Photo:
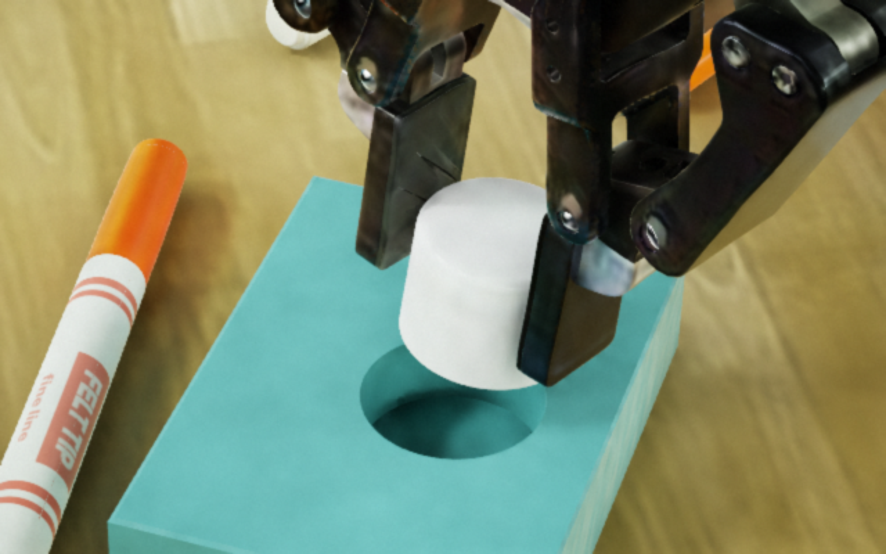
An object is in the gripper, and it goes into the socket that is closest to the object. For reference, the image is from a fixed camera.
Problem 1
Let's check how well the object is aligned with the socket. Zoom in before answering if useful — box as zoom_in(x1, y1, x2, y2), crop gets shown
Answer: zoom_in(240, 60, 730, 550)
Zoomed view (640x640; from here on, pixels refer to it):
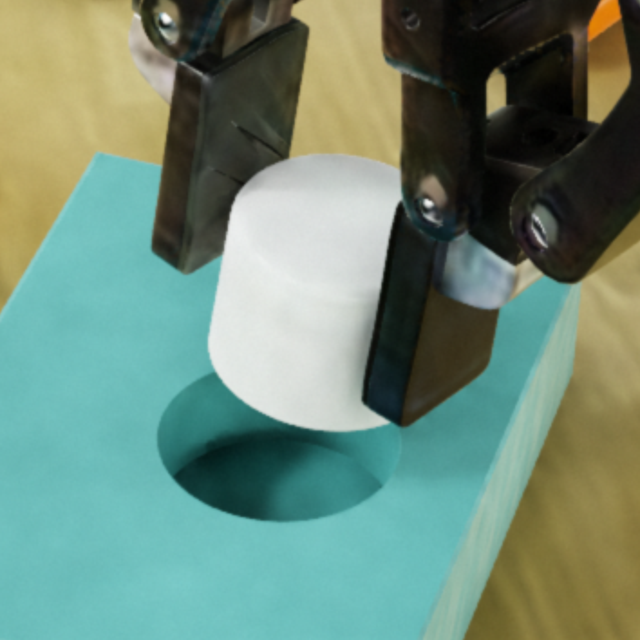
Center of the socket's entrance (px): (279, 439)
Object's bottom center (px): (322, 354)
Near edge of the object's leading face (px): (319, 430)
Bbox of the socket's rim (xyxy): [156, 360, 401, 521]
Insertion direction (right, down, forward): [-0.03, 0.78, 0.63]
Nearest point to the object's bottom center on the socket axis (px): (281, 385)
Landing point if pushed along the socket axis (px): (319, 408)
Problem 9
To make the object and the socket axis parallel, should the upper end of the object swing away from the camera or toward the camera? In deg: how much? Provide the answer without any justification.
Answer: Away, 1°
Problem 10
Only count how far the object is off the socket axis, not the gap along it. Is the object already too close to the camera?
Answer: No
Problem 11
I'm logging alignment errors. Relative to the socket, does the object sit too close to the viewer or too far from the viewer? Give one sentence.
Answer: It sits too far from the viewer.
